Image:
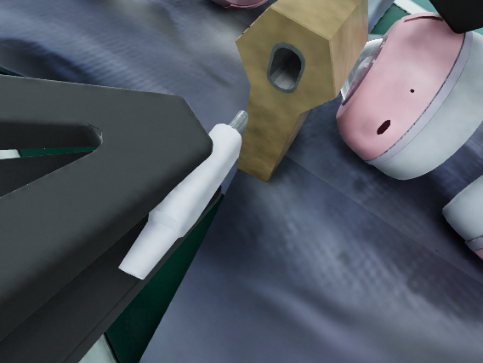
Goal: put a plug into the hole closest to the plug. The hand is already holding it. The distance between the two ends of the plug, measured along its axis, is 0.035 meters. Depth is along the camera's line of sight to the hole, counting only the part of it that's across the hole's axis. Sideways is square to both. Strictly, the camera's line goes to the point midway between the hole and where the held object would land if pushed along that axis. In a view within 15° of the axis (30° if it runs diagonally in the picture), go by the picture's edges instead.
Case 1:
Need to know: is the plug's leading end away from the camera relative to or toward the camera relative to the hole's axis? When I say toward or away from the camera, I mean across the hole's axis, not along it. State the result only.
Toward
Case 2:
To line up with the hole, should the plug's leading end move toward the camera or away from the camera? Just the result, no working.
Away
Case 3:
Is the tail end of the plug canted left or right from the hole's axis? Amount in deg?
4 degrees right
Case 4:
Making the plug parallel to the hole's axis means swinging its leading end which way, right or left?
Right
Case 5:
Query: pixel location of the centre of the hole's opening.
[284, 69]
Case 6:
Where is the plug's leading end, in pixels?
[242, 122]
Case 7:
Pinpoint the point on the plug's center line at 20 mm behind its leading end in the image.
[191, 192]
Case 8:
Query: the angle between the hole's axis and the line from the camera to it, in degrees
40
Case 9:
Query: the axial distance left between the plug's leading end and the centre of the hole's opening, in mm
28
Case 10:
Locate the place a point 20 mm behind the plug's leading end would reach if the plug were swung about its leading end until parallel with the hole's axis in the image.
[183, 189]
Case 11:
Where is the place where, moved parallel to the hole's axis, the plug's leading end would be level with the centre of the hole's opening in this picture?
[291, 65]
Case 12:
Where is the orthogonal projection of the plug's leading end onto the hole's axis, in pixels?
[234, 125]
